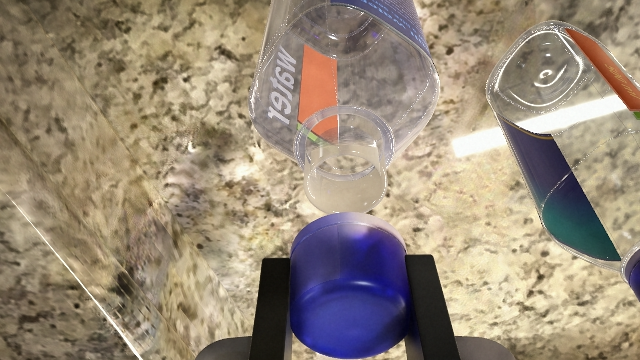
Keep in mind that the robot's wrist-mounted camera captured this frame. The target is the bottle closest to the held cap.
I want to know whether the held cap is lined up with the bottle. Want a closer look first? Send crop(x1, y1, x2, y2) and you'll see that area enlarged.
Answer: crop(210, 60, 500, 350)
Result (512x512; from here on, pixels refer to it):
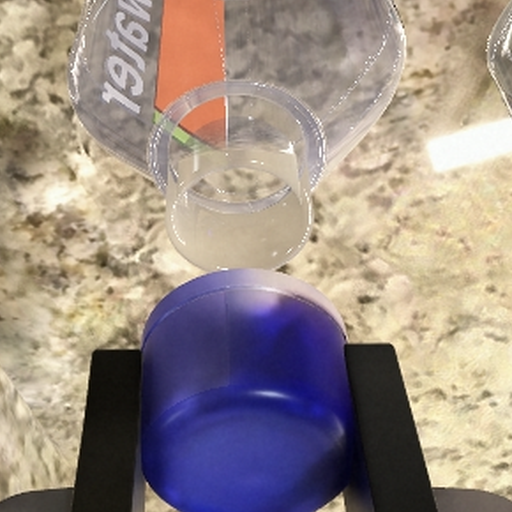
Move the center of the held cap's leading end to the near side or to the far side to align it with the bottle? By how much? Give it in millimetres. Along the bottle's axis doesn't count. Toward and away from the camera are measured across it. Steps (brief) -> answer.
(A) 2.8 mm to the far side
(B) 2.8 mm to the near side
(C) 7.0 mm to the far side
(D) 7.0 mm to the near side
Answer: Leading end at (243, 345), bottle at (239, 220)
Gap along the axis ≈ 26.9 mm
Pushed straight on, it lands at (239, 233)
Its miss has a component of 12.9 px to the far side
Scale that way ≈ 4.63 px/mm
Offset = 12.9 / 4.63 = 2.8 mm
Final answer: B
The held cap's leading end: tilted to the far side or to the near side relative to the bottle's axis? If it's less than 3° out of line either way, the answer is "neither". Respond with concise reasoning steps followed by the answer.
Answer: Leading end at (243, 345)
20 mm back along its center line: (249, 450)
If it were straight, that would be at (247, 450)
The difference has a component of 0.2 px to the far side
At about 4.88 px/mm, that's 0.2 / 4.88 = 0.0 mm
Its rear end leans asin(0.0 / 20) = 0° that way
Final answer: neither
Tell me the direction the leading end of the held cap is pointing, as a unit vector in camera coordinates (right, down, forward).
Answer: [0.00, -0.60, 0.80]
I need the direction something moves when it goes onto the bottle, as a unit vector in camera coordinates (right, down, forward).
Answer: [0.01, -0.60, 0.80]
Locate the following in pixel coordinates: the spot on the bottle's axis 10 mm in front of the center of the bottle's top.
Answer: (240, 258)
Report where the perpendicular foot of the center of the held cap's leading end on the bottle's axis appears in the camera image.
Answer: (243, 331)
